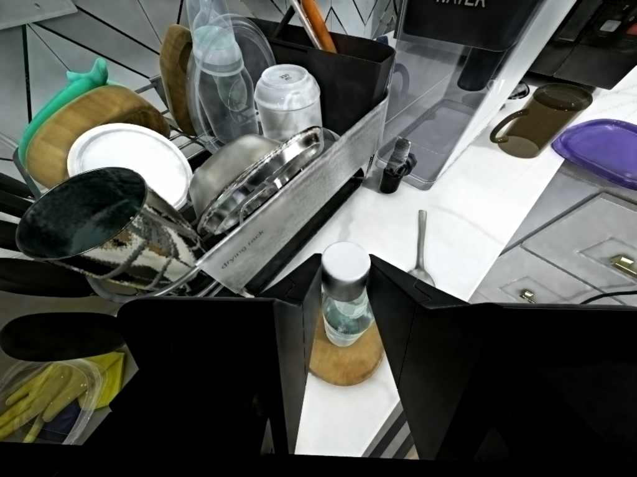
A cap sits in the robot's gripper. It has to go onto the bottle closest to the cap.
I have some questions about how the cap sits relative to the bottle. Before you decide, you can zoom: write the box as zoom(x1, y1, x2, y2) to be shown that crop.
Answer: zoom(290, 240, 390, 340)
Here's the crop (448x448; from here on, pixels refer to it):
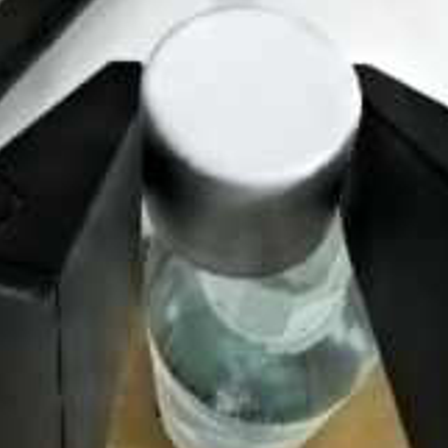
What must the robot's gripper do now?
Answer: Tilt the cap's top 2 deg to the right and 10 deg toward the viewer, pivoting on its leading end. Move the cap 6.6 mm to the right and 2.4 mm toward the viewer. Then push it straight on.
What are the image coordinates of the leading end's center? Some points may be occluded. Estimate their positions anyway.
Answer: (238, 188)
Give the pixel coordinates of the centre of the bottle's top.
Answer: (286, 233)
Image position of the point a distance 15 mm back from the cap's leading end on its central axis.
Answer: (246, 117)
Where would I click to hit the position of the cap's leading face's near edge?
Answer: (214, 276)
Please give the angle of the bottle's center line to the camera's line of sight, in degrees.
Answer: 17
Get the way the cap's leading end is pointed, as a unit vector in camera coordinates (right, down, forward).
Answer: [0.04, 0.66, 0.75]
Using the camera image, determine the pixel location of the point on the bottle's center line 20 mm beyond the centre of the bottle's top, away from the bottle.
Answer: (305, 176)
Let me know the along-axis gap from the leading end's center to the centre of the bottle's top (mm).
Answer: 4.2
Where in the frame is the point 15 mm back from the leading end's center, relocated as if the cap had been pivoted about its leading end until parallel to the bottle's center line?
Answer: (246, 141)
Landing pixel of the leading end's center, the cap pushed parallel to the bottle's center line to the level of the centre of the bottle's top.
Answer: (236, 199)
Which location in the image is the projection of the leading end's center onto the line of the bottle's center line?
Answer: (289, 223)
